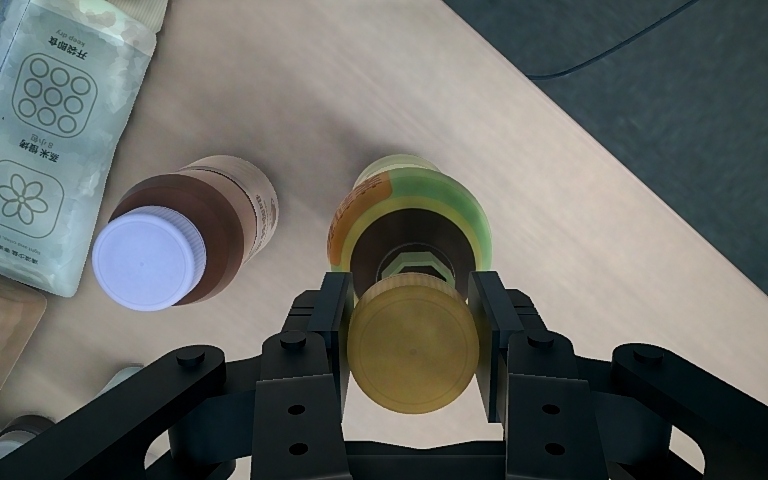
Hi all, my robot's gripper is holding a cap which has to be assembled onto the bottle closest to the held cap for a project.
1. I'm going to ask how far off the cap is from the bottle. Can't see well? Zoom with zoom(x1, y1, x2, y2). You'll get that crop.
zoom(270, 200, 510, 440)
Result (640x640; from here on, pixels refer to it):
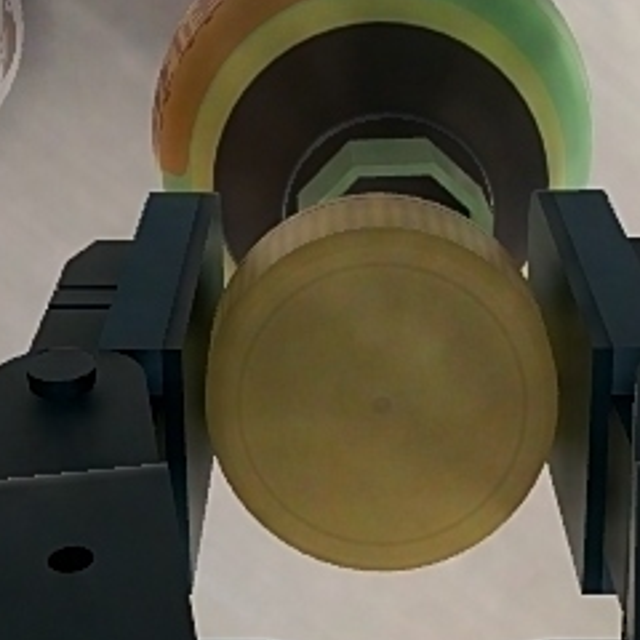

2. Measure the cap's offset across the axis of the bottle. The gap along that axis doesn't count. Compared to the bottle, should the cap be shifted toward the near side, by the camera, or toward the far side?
Toward the far side, 8.0 mm.

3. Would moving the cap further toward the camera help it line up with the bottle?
No

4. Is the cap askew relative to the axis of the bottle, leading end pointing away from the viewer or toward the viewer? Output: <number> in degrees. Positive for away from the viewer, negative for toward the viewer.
7.5

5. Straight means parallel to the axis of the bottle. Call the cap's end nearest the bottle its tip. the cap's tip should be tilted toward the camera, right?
yes

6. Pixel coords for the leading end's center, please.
[377, 356]

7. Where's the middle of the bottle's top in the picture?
[396, 257]

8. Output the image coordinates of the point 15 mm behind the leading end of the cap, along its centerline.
[382, 400]

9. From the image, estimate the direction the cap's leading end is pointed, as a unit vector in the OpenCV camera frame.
[0.02, -0.10, 0.99]

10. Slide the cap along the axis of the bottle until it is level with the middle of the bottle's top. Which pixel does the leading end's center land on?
[355, 203]

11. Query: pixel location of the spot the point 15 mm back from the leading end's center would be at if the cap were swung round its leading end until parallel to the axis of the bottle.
[386, 421]
